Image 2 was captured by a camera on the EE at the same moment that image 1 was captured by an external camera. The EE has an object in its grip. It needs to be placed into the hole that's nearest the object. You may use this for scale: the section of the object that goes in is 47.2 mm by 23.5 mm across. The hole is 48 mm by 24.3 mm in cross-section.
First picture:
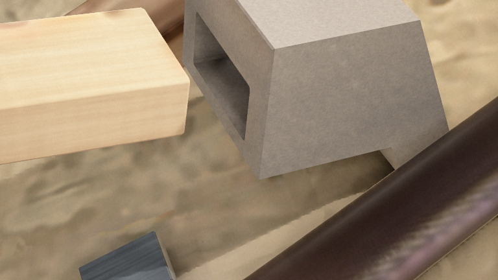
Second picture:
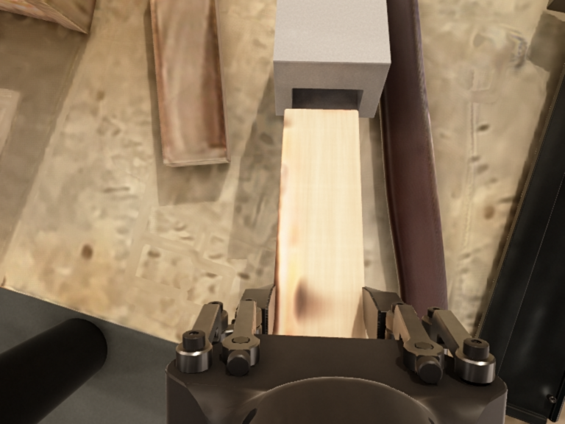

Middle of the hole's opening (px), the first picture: (219, 74)
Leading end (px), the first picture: (164, 69)
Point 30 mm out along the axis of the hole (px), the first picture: (140, 91)
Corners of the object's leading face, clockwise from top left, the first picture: (144, 5), (192, 79), (185, 135), (139, 60)
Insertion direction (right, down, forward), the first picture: [0.91, -0.21, 0.36]
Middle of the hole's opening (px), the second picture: (326, 100)
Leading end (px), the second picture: (320, 120)
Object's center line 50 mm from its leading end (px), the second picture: (319, 185)
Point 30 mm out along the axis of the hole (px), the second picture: (326, 137)
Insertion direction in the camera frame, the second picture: [0.04, -0.92, 0.39]
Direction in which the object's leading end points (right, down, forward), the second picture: [0.05, -0.89, 0.45]
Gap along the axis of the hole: 20 mm
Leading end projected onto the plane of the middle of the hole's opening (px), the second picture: (320, 96)
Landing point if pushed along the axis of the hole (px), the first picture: (216, 58)

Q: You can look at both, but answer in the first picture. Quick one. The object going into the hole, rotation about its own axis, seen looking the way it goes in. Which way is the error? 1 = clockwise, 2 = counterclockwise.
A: 2

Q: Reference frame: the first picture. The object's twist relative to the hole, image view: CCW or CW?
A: CCW

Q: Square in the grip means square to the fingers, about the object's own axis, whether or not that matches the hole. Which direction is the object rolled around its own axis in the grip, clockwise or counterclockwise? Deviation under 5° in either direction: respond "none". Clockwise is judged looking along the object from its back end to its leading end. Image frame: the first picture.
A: none

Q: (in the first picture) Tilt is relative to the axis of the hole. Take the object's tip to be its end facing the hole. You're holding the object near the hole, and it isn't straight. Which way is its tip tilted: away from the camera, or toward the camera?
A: away

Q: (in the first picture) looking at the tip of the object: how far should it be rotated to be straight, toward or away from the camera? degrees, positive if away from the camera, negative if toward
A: -2°

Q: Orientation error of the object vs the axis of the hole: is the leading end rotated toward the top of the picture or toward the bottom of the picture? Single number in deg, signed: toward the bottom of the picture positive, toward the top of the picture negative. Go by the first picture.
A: 3

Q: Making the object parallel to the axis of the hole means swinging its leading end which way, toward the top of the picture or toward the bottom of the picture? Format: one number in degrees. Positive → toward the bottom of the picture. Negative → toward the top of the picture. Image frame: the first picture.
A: -3
